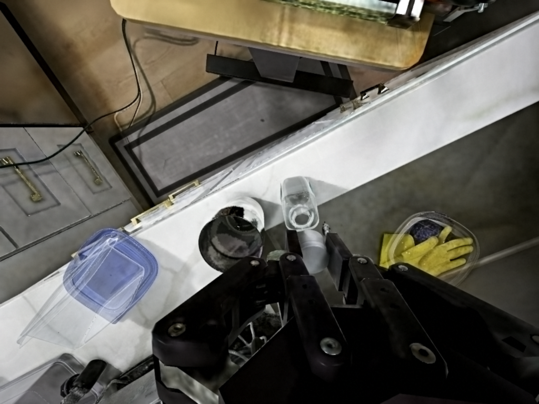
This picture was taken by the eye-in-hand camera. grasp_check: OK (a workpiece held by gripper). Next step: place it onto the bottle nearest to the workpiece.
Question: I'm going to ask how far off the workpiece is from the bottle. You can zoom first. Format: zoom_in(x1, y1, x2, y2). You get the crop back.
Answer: zoom_in(270, 180, 370, 280)
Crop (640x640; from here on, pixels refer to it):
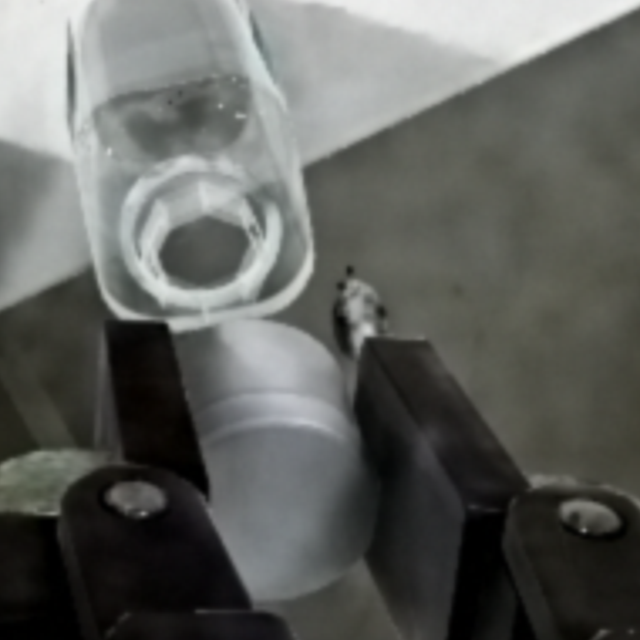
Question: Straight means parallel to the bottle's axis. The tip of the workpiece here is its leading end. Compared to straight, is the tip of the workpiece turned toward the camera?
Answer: Yes
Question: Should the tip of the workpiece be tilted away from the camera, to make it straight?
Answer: Yes
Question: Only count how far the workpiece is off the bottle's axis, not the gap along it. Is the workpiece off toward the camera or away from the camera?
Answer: toward the camera
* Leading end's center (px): [242, 405]
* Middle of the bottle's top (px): [206, 265]
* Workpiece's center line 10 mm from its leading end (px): [255, 461]
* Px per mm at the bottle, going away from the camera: 6.5
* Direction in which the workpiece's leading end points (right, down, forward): [0.00, -0.44, 0.90]
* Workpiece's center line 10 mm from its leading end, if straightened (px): [252, 448]
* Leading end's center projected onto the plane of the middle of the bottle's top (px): [206, 245]
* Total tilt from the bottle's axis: 10°
